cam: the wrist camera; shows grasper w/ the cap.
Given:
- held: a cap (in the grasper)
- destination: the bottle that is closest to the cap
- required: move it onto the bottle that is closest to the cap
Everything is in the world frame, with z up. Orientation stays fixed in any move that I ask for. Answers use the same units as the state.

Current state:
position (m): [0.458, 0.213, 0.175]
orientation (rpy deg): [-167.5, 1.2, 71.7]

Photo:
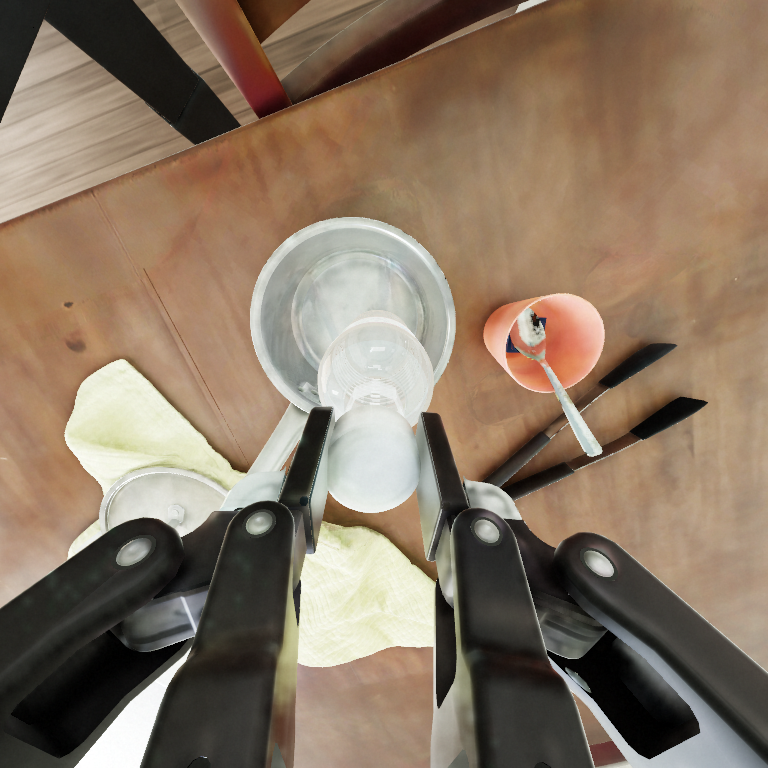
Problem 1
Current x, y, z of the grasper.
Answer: [0.458, 0.213, 0.175]
